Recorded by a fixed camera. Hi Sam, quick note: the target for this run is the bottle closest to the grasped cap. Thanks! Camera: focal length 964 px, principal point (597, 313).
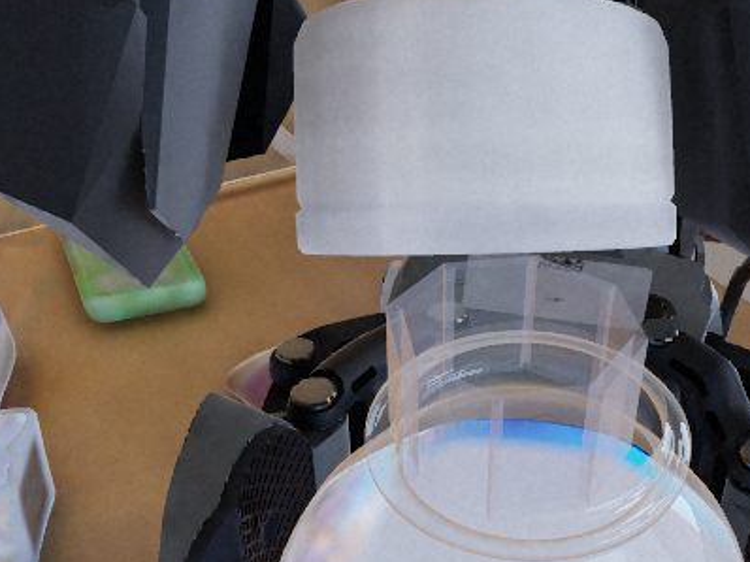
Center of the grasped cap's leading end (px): (491, 247)
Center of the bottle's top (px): (516, 322)
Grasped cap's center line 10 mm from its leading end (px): (487, 121)
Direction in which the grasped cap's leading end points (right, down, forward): [0.02, 0.99, 0.10]
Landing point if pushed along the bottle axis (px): (486, 361)
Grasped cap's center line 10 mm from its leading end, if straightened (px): (496, 132)

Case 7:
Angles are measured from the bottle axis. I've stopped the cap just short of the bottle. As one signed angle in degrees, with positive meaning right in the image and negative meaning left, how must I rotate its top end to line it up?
5°

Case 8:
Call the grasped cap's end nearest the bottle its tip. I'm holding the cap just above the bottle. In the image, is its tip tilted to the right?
Yes

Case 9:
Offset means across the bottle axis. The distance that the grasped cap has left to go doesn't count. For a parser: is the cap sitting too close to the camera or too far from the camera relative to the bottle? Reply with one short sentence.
It is too close to the camera.

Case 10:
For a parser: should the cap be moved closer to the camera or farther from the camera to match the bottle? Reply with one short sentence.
It should be moved farther from the camera.

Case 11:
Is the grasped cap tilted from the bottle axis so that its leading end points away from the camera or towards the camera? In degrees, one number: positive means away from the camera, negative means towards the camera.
-29
